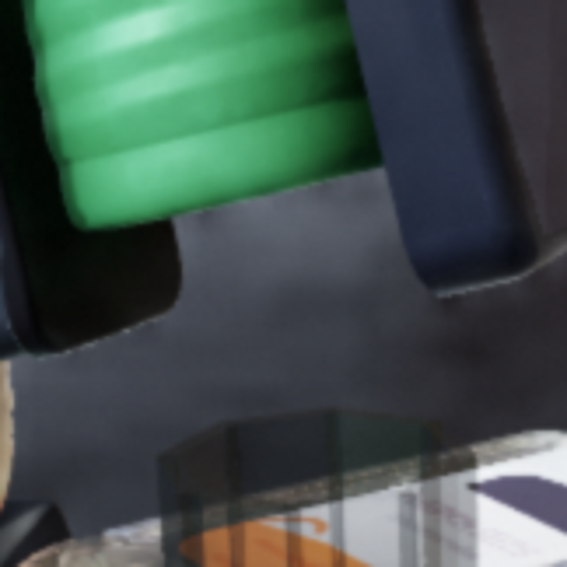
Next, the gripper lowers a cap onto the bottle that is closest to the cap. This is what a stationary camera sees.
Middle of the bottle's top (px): (313, 454)
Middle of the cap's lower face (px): (267, 190)
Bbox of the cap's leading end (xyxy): [72, 144, 467, 236]
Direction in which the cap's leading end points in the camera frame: [0.22, 0.95, 0.21]
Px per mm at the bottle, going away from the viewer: 4.7
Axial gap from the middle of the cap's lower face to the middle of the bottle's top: 17.3 mm
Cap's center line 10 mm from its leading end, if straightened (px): (258, 29)
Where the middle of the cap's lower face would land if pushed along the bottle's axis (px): (281, 448)
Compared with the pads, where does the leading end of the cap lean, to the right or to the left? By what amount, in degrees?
Left, 1.6 deg
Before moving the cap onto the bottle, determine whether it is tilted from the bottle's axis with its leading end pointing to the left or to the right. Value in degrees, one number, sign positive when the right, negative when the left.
+8.7
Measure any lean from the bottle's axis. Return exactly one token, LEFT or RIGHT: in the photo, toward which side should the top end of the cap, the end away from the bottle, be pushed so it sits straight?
RIGHT
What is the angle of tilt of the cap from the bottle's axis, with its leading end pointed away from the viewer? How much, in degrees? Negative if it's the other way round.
-9.3
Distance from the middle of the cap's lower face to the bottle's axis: 2.7 mm
